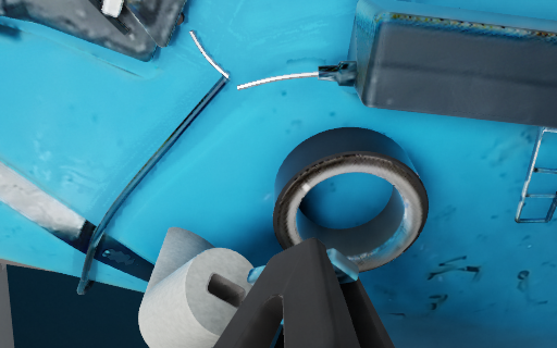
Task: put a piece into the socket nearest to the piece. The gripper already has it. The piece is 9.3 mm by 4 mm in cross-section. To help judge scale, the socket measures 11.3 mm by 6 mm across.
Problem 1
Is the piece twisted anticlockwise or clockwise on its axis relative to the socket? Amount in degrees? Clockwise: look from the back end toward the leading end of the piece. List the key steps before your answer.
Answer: Across its leading end, its midline runs from (257, 290) to (261, 276)
Matched to the socket, that would run from (257, 290) to (262, 276)
So it's rolled about 1° anticlockwise
Final answer: 1 deg anticlockwise

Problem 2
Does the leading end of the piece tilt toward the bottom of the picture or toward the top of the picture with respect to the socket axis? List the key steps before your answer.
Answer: Leading end at (259, 283)
20 mm back along its center line: (315, 271)
If it were straight, that would be at (308, 258)
The difference has a component of 15.1 px toward the bottom of the picture
At about 4.51 px/mm, that's 15.1 / 4.51 = 3.3 mm
Its back end leans asin(3.3 / 20) = 9° that way, so its leading end points toward the top of the picture
Final answer: Up
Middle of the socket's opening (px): (226, 290)
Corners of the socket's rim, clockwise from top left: (213, 272), (245, 290), (239, 309), (206, 291)
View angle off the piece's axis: 40 deg
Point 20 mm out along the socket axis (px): (266, 268)
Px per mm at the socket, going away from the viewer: 3.0
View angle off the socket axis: 34 deg
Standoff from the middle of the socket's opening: 15.5 mm
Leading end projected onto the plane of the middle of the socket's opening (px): (229, 299)
